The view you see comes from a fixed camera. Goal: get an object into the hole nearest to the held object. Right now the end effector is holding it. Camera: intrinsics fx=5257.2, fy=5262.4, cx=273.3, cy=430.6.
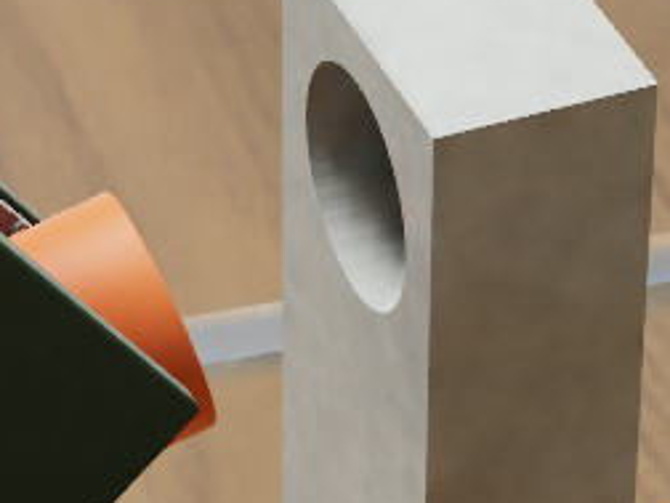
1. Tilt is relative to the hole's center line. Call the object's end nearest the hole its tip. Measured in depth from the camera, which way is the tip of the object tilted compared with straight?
Toward the camera

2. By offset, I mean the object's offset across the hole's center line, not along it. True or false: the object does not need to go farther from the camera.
False

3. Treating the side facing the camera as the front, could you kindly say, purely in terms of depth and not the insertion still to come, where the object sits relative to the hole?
In front of it

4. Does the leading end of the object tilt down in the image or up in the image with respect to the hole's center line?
Up

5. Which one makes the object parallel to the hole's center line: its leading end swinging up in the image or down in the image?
Down
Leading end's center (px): [161, 308]
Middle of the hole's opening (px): [354, 186]
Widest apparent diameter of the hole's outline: 258 px
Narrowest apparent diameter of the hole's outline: 81 px
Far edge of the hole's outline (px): [316, 197]
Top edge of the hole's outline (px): [323, 60]
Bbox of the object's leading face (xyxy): [105, 191, 217, 425]
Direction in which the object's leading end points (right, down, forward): [0.90, -0.42, 0.12]

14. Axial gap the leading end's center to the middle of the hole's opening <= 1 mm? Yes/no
No
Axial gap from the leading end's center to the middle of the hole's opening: 26.1 mm
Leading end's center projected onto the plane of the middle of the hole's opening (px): [387, 251]
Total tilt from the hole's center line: 14°
